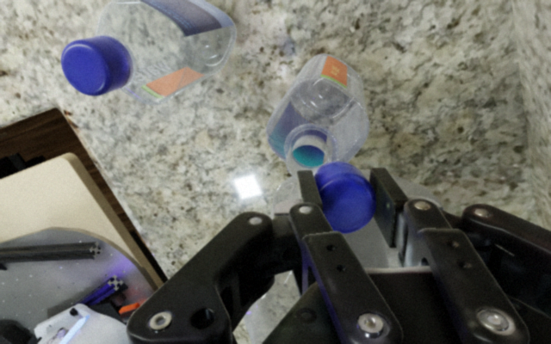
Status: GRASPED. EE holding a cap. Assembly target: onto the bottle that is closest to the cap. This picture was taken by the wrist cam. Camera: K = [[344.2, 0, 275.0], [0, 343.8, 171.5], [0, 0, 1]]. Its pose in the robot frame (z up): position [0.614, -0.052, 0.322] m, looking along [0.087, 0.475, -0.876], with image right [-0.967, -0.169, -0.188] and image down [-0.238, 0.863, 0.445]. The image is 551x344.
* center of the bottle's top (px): (308, 163)
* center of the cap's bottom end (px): (336, 189)
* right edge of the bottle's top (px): (331, 166)
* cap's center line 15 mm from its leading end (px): (342, 199)
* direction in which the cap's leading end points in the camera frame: [-0.01, -0.27, 0.96]
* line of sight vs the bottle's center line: 25.8°
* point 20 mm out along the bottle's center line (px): (303, 179)
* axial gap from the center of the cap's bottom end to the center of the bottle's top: 14.6 mm
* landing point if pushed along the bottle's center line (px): (337, 176)
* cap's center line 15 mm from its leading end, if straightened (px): (335, 205)
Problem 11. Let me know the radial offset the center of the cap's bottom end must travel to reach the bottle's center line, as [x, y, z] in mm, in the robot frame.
[17.6, -4.0, 0.0]
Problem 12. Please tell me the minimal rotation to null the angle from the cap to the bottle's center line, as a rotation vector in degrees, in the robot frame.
[-13, 9, 0]
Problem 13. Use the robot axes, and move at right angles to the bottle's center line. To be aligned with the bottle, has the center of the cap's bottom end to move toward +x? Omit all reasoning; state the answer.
yes
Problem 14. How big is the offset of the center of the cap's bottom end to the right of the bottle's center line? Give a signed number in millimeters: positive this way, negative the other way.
17.1
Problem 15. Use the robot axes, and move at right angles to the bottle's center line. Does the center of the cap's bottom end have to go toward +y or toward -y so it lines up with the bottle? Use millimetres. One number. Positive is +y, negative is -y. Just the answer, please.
-4.0
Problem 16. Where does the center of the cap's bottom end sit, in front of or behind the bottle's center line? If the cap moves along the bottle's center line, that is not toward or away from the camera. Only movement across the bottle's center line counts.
behind
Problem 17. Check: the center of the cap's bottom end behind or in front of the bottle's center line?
behind
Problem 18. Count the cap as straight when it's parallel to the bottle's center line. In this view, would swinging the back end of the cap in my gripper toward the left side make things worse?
No
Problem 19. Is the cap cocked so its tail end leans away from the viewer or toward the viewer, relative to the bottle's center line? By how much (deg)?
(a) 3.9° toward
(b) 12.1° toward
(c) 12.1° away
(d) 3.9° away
b
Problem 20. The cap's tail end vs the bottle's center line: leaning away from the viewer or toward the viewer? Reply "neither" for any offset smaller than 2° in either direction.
toward
